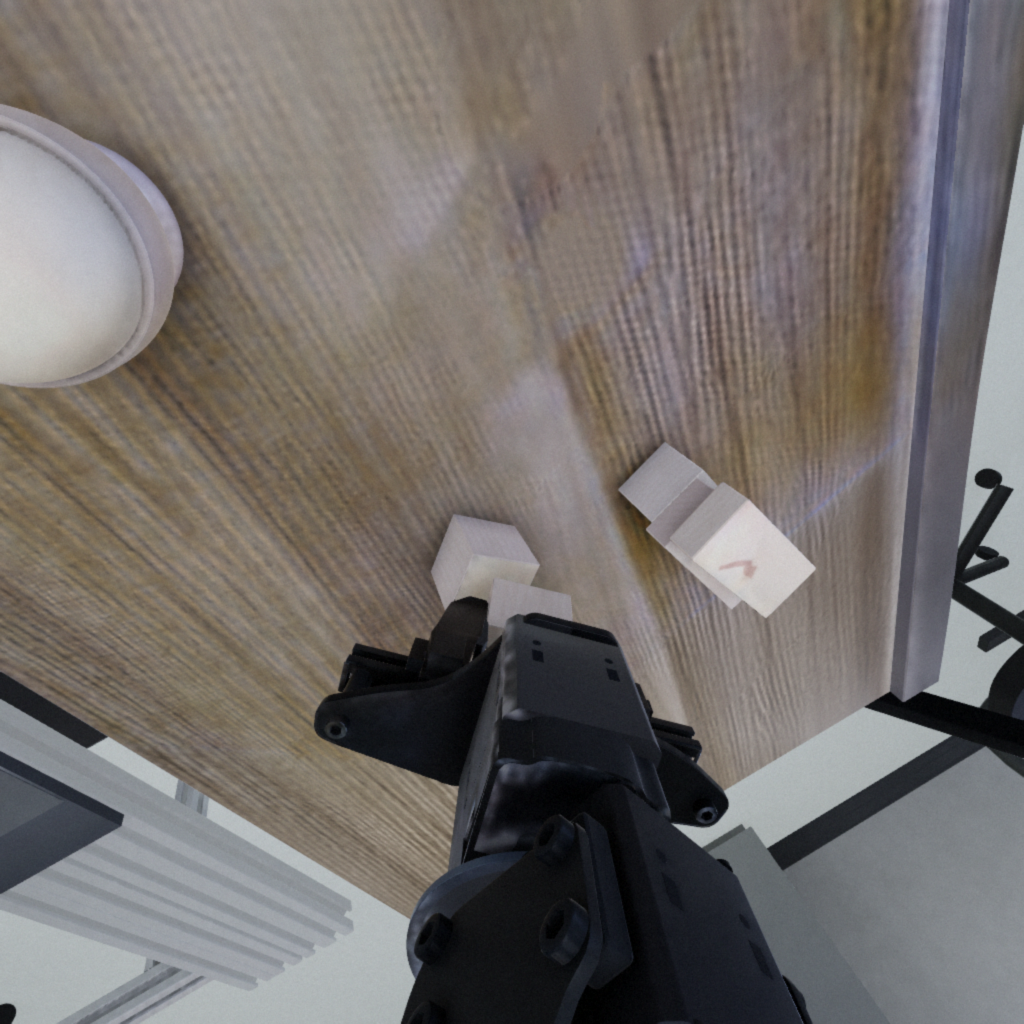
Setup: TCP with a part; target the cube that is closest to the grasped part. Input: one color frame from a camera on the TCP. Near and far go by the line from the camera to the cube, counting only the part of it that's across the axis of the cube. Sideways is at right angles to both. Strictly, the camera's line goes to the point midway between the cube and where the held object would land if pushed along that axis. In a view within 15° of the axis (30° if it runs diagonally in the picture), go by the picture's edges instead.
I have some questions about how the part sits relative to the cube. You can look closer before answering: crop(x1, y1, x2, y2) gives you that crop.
crop(390, 460, 640, 710)
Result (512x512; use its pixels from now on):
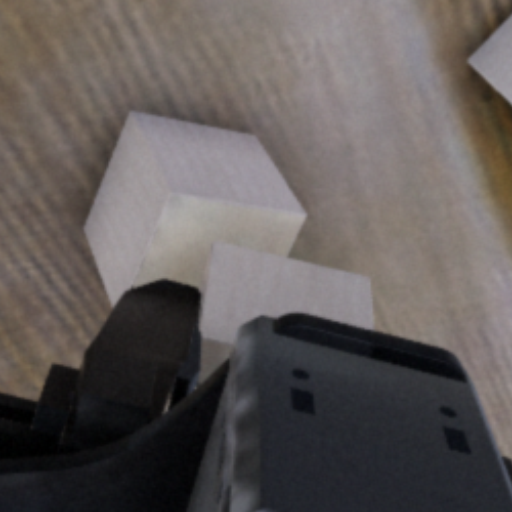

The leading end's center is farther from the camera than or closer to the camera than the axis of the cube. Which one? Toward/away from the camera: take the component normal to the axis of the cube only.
farther

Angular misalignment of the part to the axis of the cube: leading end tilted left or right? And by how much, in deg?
right, 19 degrees

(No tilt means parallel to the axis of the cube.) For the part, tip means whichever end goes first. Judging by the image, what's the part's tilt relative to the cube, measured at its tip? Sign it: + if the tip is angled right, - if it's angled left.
19°

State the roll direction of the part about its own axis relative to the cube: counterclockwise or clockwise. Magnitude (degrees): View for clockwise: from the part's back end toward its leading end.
counterclockwise, 9 degrees

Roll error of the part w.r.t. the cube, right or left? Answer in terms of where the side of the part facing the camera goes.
left

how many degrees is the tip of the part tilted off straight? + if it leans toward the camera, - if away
-14°

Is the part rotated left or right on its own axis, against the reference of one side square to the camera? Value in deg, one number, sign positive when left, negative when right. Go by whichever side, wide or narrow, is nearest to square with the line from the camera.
-11

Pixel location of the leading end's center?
(272, 320)

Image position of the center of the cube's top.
(213, 268)

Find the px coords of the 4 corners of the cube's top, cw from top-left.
(170, 192), (310, 214), (251, 335), (114, 321)

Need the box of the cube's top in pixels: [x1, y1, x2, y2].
[114, 192, 310, 335]

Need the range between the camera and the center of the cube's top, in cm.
21.9 cm

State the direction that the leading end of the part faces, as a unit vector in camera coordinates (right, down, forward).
[0.06, -0.44, 0.90]

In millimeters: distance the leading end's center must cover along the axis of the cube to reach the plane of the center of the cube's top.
14.8 mm

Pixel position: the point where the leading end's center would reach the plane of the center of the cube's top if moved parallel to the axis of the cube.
(246, 270)
